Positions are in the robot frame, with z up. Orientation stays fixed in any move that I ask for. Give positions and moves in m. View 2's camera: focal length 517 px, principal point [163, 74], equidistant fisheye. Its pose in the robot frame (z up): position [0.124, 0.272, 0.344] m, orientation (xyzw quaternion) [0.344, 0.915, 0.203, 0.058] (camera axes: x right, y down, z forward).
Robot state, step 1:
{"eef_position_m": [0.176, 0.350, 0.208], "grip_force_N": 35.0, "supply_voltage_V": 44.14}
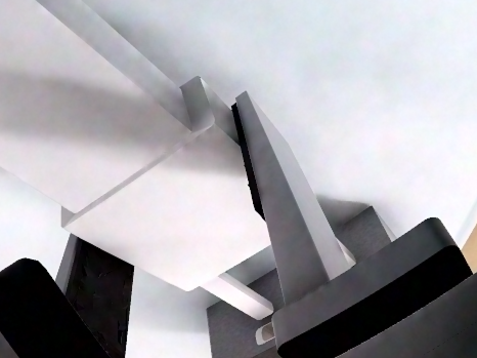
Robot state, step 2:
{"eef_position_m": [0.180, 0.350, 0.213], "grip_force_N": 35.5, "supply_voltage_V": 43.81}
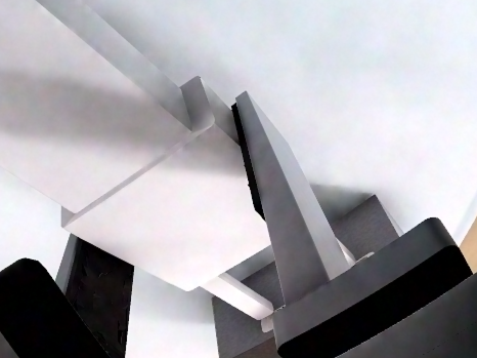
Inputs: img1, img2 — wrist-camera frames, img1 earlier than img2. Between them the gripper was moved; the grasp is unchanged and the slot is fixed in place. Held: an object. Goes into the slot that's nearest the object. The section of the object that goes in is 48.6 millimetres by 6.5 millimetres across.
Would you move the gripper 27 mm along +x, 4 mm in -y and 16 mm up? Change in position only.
[0.027, -0.004, 0.016]

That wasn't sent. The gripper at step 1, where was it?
[0.176, 0.350, 0.208]
